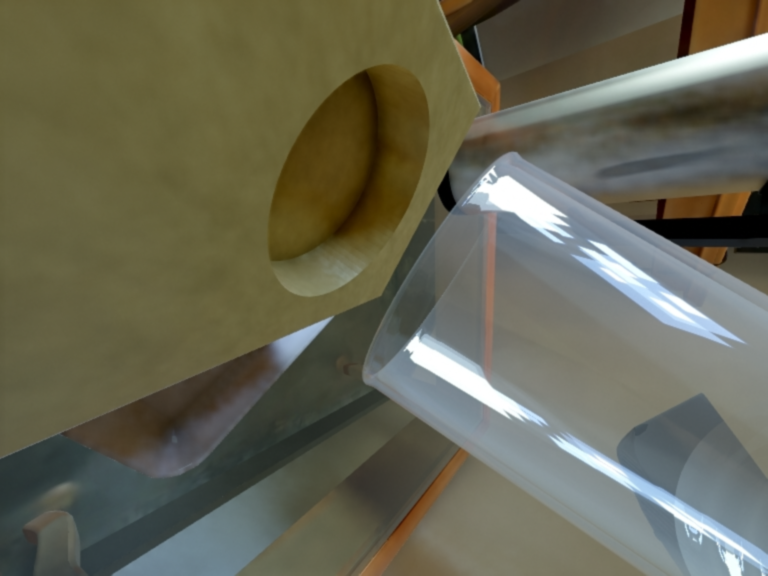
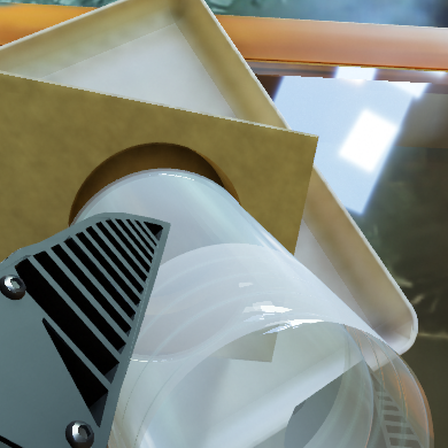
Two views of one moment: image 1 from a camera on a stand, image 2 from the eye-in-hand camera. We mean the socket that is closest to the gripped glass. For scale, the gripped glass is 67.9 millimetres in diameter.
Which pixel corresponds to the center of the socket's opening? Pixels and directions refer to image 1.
(363, 202)
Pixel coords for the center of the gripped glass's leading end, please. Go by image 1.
(439, 277)
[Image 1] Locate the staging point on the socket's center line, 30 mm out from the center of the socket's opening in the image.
(447, 253)
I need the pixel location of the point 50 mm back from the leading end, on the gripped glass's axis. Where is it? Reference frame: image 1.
(626, 394)
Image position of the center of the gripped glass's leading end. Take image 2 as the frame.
(162, 266)
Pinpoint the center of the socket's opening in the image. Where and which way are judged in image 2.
(158, 230)
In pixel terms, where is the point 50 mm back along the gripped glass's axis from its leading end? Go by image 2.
(192, 315)
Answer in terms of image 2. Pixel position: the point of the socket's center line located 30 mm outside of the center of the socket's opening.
(170, 248)
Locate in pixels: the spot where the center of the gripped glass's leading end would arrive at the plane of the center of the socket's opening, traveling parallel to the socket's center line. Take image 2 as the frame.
(151, 245)
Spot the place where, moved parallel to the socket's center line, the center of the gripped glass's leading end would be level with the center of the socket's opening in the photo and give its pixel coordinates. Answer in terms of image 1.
(352, 221)
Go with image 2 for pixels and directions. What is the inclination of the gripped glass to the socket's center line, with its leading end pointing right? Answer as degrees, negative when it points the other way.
-1
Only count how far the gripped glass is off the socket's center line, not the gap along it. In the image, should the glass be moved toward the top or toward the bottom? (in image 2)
Top
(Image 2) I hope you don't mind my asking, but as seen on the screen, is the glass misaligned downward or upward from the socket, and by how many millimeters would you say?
Downward, 5.8 mm
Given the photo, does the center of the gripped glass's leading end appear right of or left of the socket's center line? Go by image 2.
Left
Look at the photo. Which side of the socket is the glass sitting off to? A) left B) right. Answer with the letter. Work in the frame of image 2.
A
